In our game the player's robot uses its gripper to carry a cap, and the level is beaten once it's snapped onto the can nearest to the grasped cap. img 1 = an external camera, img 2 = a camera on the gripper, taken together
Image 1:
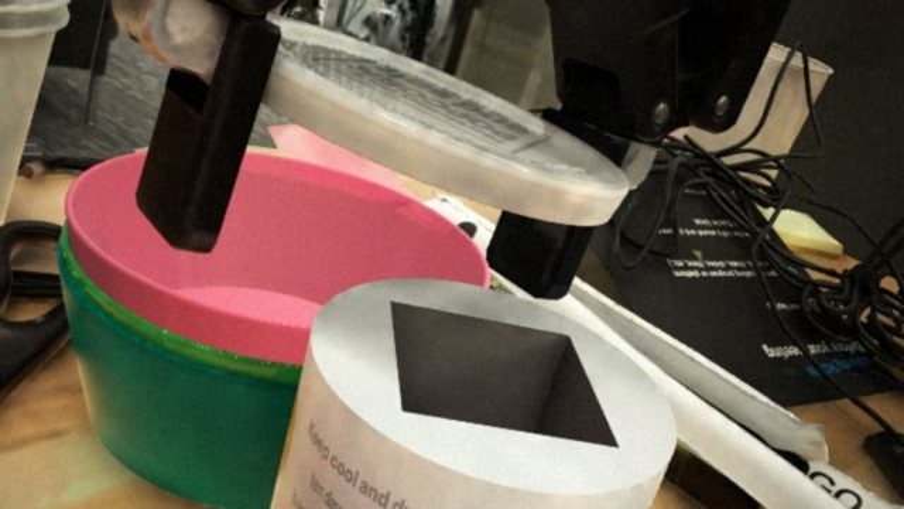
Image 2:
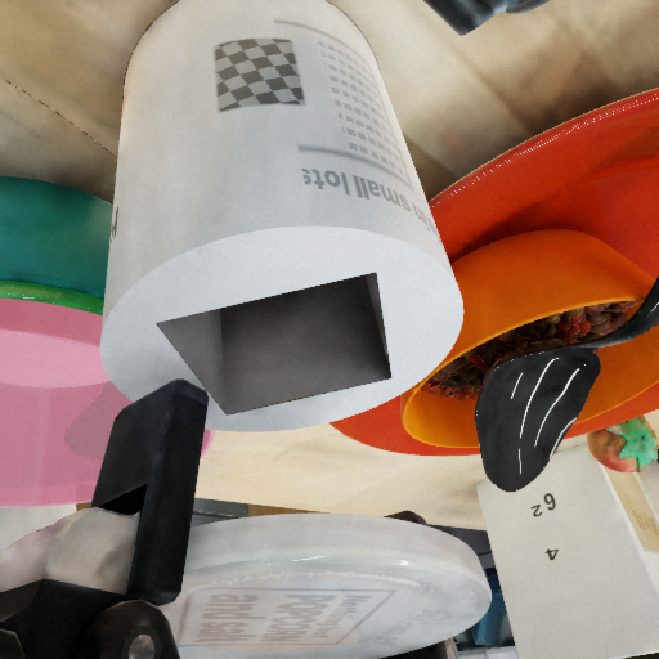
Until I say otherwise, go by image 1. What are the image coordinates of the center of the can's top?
(496, 368)
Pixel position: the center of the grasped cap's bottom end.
(419, 131)
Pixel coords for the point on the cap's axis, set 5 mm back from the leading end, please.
(429, 106)
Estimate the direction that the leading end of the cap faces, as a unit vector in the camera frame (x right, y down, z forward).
[-0.38, 0.88, 0.28]
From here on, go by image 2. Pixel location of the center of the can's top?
(290, 354)
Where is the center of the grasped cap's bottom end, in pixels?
(293, 589)
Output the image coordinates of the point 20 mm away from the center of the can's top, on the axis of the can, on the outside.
(302, 442)
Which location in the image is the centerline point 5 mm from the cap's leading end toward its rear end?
(293, 615)
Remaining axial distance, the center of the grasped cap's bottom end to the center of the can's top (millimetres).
40.4 mm
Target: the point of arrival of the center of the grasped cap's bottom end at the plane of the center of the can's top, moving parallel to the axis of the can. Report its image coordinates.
(273, 415)
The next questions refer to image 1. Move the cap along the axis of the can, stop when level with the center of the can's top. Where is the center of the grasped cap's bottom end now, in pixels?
(368, 319)
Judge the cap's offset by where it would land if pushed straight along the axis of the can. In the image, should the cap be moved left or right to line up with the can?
Right
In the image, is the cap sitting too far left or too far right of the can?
Left
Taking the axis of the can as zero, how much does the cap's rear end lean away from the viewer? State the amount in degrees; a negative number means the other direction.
6
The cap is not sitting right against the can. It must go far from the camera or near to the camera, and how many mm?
Near to the camera, by 3.9 mm.
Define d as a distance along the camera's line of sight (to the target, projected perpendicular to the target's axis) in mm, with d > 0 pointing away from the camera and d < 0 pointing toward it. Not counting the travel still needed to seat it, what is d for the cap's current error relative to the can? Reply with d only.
3.9
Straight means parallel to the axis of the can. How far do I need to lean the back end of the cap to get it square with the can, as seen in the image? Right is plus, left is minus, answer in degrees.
-6°
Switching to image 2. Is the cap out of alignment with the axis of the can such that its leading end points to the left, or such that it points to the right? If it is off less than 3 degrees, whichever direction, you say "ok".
Right
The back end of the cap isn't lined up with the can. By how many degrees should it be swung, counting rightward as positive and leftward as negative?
+5°
